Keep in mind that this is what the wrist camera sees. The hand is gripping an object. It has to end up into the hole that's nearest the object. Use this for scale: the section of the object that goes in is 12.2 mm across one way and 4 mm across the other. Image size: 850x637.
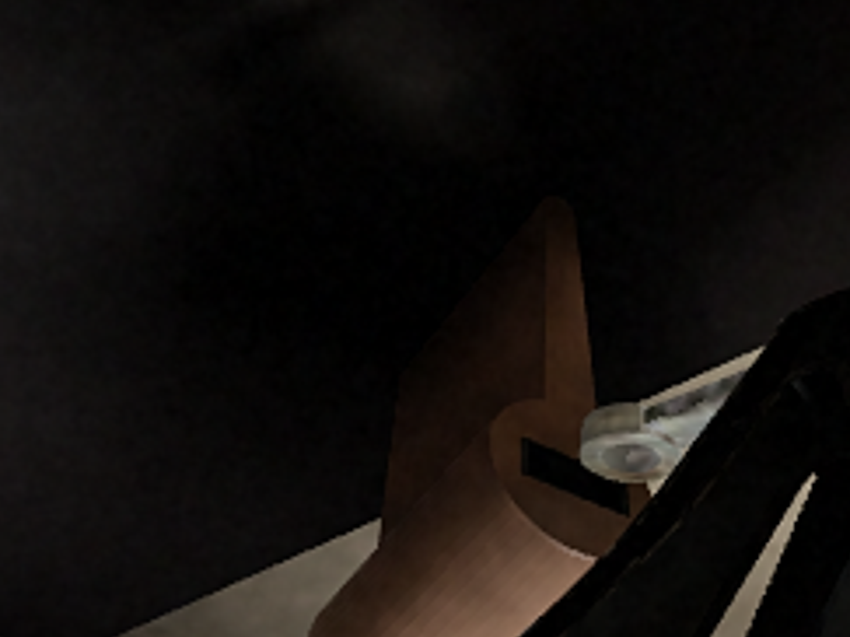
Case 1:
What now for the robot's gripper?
Tilt the object's rear end 19° left and 5° away from the camera, pivoting on its leading end. Turn it 4° clockwise, as seen from its rear end. Then slide it straight in.
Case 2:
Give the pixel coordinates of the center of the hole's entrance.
(576, 477)
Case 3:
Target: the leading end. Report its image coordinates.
(594, 458)
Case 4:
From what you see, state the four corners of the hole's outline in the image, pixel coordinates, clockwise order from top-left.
(528, 441), (620, 480), (622, 512), (529, 474)
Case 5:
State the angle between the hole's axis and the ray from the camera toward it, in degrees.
53°
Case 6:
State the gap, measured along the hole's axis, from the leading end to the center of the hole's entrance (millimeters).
4 mm
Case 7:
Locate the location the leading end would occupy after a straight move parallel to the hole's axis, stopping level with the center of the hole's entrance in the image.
(576, 477)
